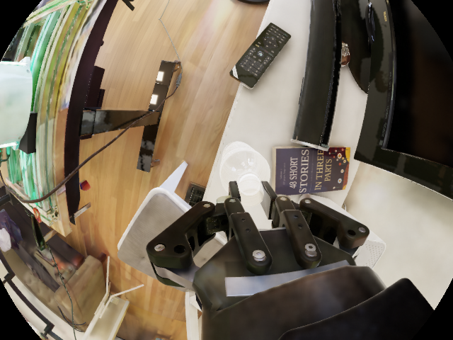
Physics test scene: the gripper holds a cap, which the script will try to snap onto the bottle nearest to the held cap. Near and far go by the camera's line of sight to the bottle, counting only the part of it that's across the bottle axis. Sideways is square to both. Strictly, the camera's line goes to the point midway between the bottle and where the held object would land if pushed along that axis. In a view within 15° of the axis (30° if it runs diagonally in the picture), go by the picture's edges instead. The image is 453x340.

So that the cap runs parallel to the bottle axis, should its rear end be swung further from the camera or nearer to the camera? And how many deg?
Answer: nearer, 24°
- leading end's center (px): [248, 189]
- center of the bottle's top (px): [250, 185]
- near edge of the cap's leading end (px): [243, 180]
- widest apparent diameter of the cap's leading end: 29 px
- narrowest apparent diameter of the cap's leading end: 20 px
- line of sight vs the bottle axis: 21°
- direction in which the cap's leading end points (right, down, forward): [-0.05, -0.62, 0.78]
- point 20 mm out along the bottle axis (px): [253, 193]
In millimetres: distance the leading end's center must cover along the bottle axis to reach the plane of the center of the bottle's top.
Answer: Hard to tell from this far: probably 0 to 18 mm. A closer look would help.
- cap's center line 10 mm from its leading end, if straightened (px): [249, 193]
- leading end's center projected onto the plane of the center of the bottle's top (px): [247, 187]
